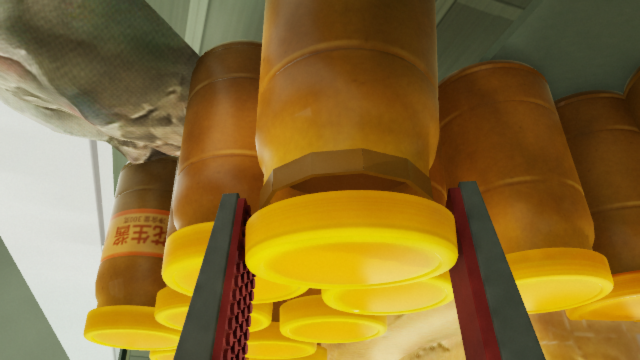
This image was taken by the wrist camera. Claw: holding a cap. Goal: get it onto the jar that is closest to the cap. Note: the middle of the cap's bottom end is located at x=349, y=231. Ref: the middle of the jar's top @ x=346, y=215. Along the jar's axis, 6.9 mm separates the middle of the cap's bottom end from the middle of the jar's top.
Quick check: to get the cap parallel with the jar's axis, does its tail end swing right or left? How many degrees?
0 deg
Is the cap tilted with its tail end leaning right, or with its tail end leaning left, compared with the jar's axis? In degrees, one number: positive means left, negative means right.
0
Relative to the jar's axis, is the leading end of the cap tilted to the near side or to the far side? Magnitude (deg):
6 deg to the near side
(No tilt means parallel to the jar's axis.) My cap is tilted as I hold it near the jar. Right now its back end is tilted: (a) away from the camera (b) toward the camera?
a
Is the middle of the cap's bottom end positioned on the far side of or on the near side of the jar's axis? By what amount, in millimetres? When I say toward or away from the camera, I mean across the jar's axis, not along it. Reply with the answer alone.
4.1 mm to the near side
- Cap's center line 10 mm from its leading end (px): x=350, y=265
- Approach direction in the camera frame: [0.00, -0.86, 0.51]
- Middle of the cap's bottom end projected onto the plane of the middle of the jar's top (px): x=348, y=209
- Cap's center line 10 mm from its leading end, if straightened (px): x=350, y=264
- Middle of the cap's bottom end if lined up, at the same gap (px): x=347, y=236
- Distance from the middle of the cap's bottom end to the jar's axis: 4.1 mm
